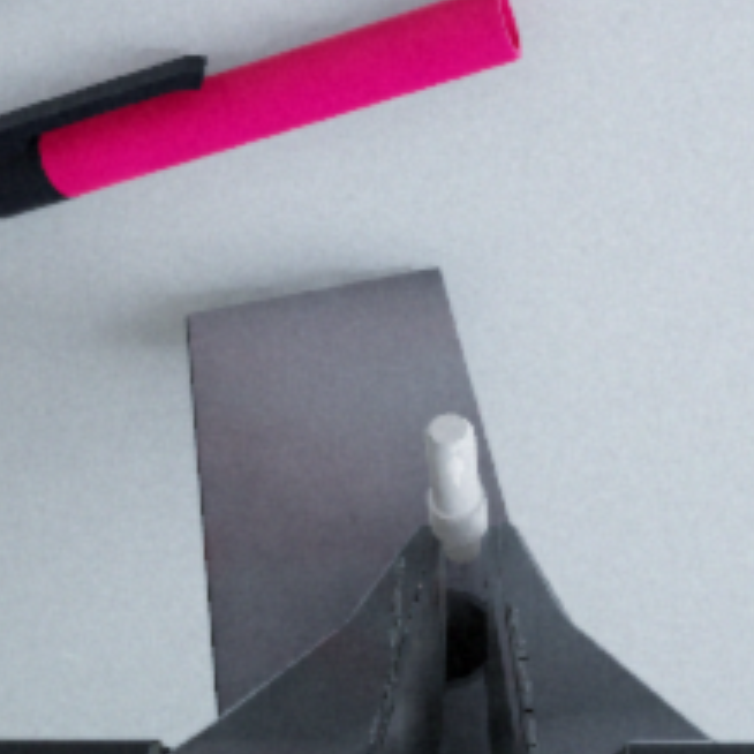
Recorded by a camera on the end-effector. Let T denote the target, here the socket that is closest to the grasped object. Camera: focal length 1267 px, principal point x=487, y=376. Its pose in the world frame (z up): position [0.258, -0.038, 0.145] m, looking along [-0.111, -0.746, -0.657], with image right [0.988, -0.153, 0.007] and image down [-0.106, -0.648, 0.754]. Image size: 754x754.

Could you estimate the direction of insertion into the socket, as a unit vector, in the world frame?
[-0.10, -0.99, 0.00]
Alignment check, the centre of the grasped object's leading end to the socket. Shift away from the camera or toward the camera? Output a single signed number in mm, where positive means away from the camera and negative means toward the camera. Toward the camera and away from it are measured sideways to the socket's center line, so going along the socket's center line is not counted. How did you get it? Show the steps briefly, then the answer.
Leading end at x=462, y=546, socket at x=446, y=638
Gap along the axis ≈ 15.7 mm
Pushed straight in, it lands at x=470, y=616
Its miss has a component of 18.0 px away from the camera
Scale that way ≈ 7.08 px/mm
Offset = 18.0 / 7.08 = 2.5 mm
So: -2.5
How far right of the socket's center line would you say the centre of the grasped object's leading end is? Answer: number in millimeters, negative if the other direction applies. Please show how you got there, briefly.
Leading end at x=462, y=546, socket at x=446, y=638
Gap along the axis ≈ 15.7 mm
Pushed straight in, it lands at x=470, y=616
Its miss has a component of 26.5 px right
Scale that way ≈ 8.05 px/mm
Offset = 26.5 / 8.05 = 3.3 mm
So: 3.3
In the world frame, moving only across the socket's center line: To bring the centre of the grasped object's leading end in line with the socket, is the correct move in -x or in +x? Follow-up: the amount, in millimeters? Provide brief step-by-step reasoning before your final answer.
Move right ≈ -3.3 mm, along [0.99, -0.10, -0.13]
Move away from the camera ≈ -2.5 mm, along [-0.13, 0.01, -0.99]
x: -3.3 × 0.99 + -2.5 × -0.13 = -2.9 mm
So: -x, 2.9 mm
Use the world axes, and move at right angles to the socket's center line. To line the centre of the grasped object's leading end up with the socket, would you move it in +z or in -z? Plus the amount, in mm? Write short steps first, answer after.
Move right ≈ -3.3 mm, along [0.99, -0.10, -0.13]
Move away from the camera ≈ -2.5 mm, along [-0.13, 0.01, -0.99]
z: -3.3 × -0.13 + -2.5 × -0.99 = 2.9 mm
So: +z, 2.9 mm
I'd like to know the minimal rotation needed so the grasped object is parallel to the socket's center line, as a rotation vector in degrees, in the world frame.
[0, 0, 0]
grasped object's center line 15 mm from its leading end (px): x=453, y=469
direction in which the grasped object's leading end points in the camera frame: [0.05, 0.65, 0.76]
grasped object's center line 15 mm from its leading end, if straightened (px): x=452, y=468
